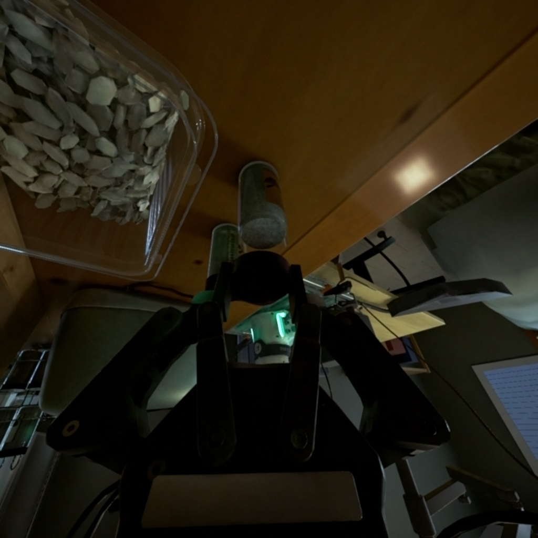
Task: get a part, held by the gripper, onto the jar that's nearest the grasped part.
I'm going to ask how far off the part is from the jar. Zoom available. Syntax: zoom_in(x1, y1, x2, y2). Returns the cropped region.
zoom_in(190, 210, 300, 320)
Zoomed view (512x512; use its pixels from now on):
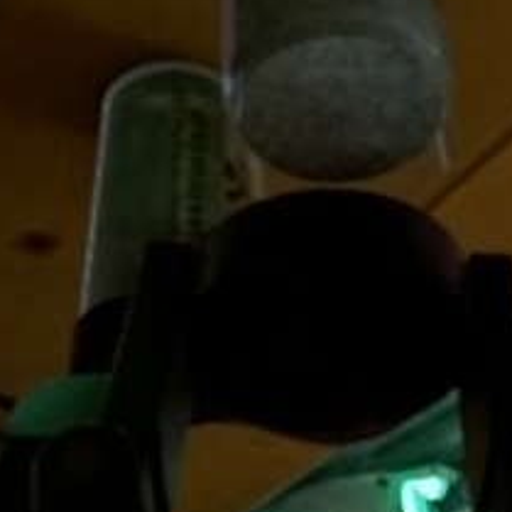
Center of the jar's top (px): (340, 116)
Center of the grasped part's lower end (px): (326, 289)
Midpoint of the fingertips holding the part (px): (329, 290)
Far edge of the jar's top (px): (344, 183)
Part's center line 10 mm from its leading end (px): (328, 341)
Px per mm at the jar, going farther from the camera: 4.0
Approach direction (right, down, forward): [-0.07, -0.82, 0.57]
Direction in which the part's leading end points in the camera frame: [-0.06, -0.76, 0.65]
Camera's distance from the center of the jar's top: 17.2 cm
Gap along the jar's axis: 37.1 mm
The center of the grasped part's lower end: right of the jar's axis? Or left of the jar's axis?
Left
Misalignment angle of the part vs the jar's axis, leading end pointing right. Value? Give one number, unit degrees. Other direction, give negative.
1
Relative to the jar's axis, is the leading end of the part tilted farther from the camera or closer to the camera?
Farther
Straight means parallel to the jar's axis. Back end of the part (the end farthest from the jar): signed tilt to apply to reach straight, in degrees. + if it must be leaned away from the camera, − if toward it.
6°
